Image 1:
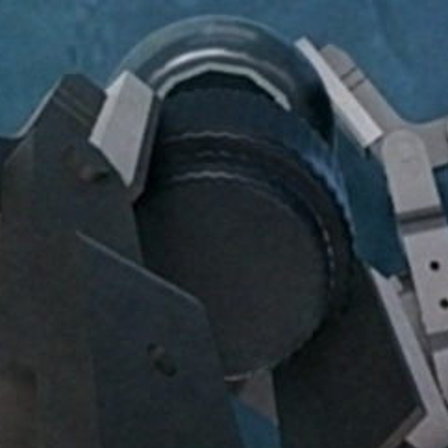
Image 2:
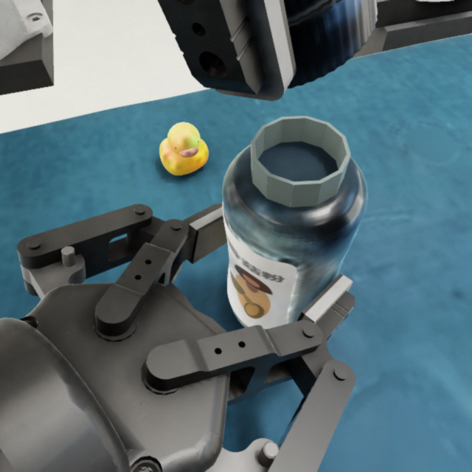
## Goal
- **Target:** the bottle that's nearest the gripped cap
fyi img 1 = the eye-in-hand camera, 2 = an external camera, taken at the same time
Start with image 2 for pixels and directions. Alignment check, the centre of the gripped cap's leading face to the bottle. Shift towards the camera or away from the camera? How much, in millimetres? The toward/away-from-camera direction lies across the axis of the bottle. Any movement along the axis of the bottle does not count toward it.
Away, 1.9 mm
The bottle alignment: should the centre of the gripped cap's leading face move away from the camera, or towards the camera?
Away
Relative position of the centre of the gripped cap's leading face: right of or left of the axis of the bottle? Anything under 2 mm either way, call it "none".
Left
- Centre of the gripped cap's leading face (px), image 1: (219, 205)
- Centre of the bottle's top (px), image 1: (217, 146)
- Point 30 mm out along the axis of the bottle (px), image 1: (218, 163)
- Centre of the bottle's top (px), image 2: (300, 147)
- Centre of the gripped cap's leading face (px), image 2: (297, 39)
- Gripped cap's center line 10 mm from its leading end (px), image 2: (287, 3)
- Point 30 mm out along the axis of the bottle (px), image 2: (311, 72)
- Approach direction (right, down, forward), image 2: [0.03, 0.56, 0.83]
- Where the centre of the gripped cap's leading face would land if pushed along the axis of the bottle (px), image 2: (285, 149)
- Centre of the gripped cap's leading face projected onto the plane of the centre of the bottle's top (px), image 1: (217, 172)
